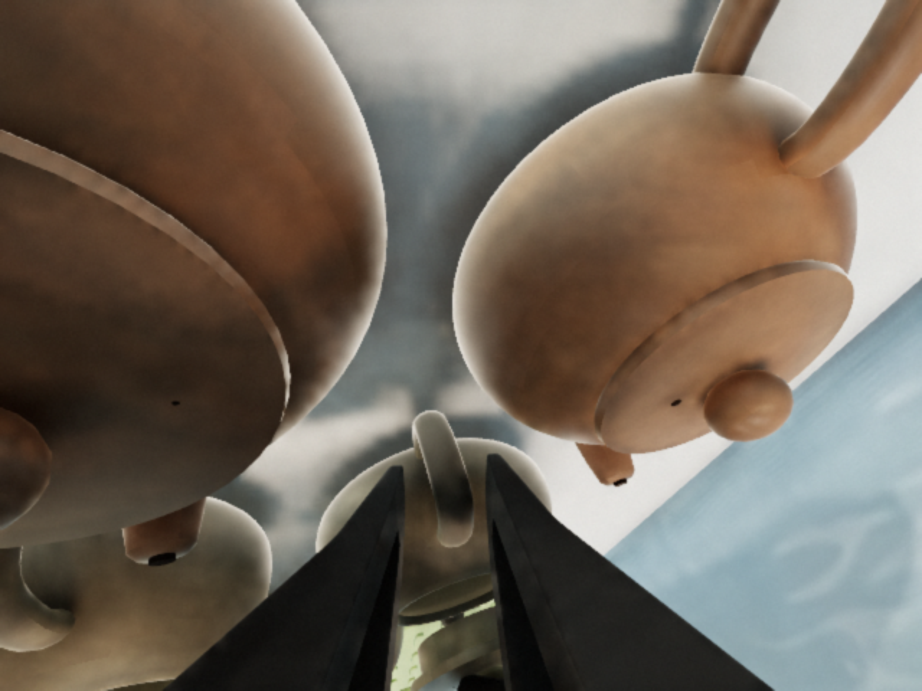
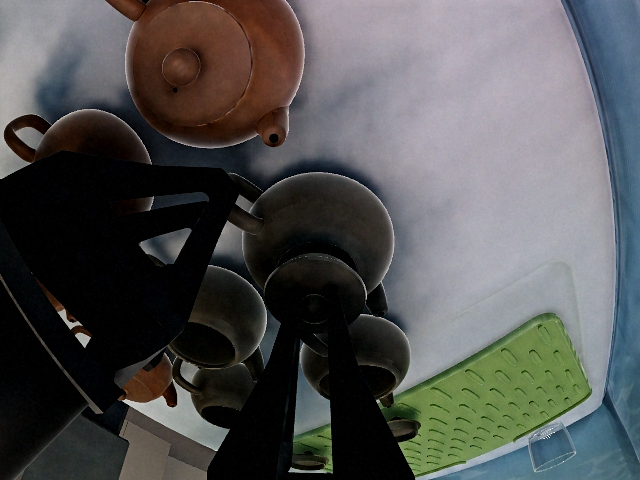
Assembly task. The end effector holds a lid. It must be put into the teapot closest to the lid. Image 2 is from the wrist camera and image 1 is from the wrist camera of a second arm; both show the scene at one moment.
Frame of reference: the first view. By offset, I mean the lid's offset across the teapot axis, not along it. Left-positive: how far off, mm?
-2.3 mm

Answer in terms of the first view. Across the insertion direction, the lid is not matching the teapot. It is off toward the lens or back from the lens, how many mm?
Toward the lens, 1.4 mm.

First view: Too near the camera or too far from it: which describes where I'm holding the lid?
Too near the camera.

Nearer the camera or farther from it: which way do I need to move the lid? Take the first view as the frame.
Farther from it.
